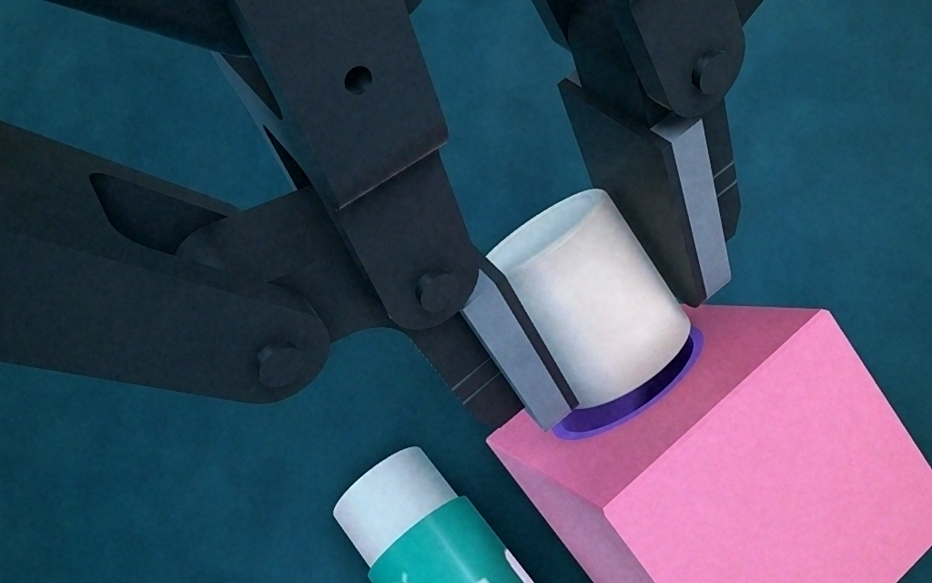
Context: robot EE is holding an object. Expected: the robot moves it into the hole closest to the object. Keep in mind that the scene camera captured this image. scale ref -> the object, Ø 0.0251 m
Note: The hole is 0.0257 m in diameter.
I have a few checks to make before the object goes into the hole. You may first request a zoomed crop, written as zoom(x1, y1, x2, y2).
zoom(470, 220, 770, 520)
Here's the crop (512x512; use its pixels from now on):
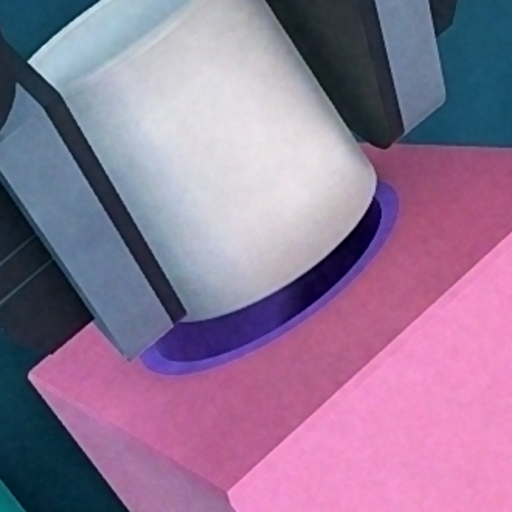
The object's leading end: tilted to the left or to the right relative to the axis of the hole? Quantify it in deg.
1° left
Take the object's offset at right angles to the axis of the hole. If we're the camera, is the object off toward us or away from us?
away from us
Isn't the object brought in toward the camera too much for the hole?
No
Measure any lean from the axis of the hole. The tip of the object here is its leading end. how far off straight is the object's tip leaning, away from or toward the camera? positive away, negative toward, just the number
+3°
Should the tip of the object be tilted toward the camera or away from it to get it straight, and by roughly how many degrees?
Toward the camera, 3°
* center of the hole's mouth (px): x=264, y=273
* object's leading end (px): x=261, y=237
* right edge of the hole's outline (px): x=375, y=197
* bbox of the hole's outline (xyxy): [154, 191, 381, 362]
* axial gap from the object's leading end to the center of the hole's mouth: 2.9 mm
